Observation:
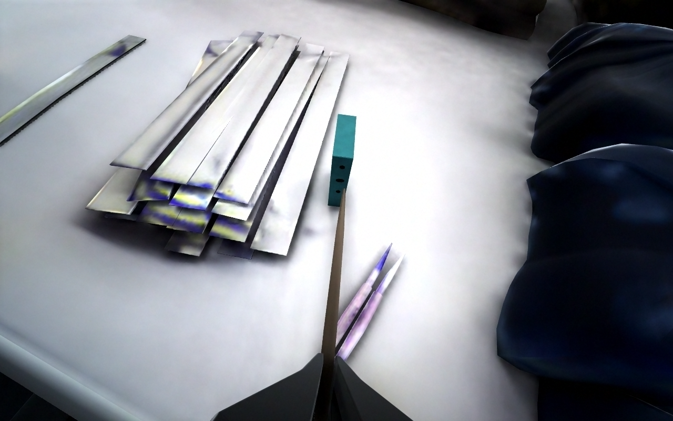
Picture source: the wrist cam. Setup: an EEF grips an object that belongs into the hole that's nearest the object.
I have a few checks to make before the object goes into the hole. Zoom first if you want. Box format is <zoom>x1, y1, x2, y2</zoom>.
<zoom>290, 140, 390, 240</zoom>
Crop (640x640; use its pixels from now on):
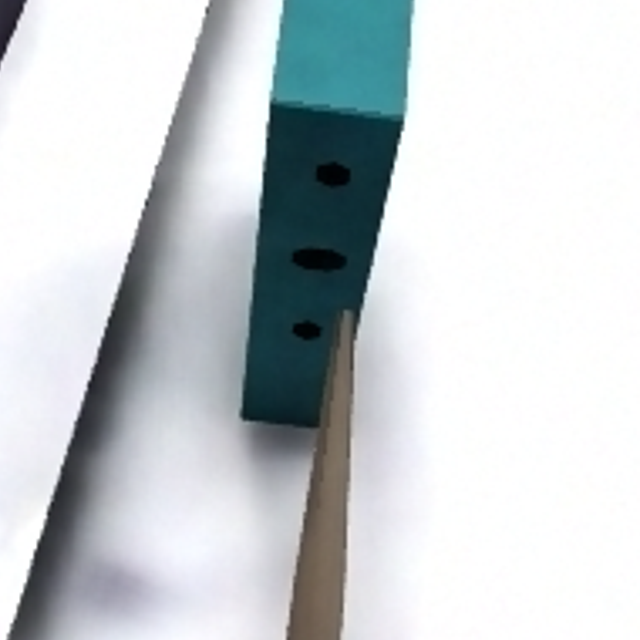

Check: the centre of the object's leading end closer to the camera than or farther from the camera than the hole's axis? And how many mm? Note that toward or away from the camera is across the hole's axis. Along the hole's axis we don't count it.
closer, 4 mm

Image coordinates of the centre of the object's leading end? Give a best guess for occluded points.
(345, 316)

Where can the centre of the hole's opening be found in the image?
(318, 259)

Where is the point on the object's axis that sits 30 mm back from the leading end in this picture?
(323, 542)

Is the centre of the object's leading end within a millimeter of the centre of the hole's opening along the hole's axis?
no

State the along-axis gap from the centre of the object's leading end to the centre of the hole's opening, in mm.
11 mm

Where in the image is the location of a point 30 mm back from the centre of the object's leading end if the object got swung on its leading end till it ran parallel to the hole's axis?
(325, 541)

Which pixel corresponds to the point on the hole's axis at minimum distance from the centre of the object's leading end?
(311, 329)

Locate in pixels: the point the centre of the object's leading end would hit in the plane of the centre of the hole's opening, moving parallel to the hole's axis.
(351, 245)
